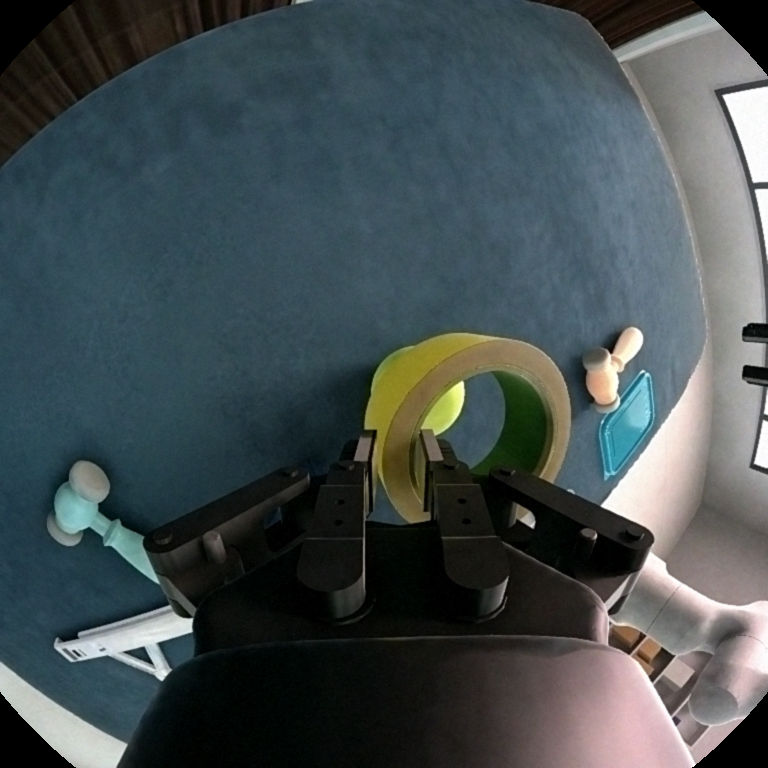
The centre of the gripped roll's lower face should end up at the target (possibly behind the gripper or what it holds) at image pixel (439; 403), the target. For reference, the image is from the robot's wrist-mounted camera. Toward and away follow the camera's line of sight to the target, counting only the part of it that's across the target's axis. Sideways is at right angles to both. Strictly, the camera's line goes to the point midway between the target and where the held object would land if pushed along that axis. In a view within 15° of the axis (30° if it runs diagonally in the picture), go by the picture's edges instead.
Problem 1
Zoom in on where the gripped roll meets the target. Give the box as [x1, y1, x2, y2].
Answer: [300, 310, 560, 570]
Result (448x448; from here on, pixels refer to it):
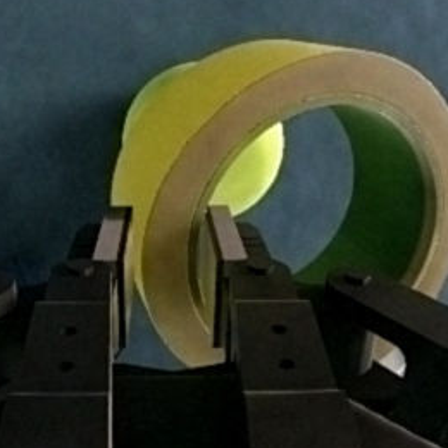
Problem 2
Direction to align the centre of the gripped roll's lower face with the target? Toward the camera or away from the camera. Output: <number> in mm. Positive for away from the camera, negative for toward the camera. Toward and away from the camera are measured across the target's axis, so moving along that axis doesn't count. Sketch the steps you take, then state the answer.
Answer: Leading end at (260, 188), target at (241, 160)
Gap along the axis ≈ 11.2 mm
Pushed straight on, it lands at (245, 180)
Its miss has a component of 12.5 px away from the camera
Scale that way ≈ 2.31 px/mm
Offset = 12.5 / 2.31 = 5.4 mm
So: -5.4
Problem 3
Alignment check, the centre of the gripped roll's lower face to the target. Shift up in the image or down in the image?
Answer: Up
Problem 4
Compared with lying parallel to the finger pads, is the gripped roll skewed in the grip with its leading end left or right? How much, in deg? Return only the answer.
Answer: Left, 13 degrees
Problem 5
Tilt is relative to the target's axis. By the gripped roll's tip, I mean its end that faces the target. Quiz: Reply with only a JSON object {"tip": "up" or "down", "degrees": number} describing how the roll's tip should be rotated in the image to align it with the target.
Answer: {"tip": "down", "degrees": 4}
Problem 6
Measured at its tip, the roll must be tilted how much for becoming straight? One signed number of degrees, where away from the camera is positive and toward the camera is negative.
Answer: -7°
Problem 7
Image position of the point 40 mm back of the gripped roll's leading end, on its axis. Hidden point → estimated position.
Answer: (313, 228)
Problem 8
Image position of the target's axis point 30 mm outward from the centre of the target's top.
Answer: (287, 183)
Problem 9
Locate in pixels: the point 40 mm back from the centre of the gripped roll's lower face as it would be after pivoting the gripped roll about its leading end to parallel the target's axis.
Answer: (330, 226)
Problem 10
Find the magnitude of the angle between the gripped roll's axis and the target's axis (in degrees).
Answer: 8 degrees
